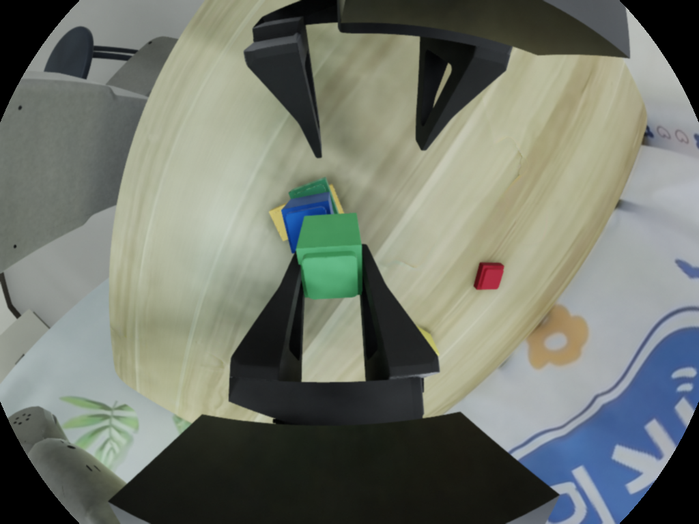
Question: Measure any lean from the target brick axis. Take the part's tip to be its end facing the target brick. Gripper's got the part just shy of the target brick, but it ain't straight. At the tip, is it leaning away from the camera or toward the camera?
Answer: Toward
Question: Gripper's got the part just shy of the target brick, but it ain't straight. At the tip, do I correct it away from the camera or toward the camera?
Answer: Away
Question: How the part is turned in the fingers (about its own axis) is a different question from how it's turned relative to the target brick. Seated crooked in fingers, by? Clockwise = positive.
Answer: -4°
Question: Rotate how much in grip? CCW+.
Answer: -4°
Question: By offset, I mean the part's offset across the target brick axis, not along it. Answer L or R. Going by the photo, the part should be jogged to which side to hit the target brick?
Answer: L
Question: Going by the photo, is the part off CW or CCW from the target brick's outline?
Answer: It's off 6° CW.
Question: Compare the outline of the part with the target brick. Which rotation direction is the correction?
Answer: Counterclockwise
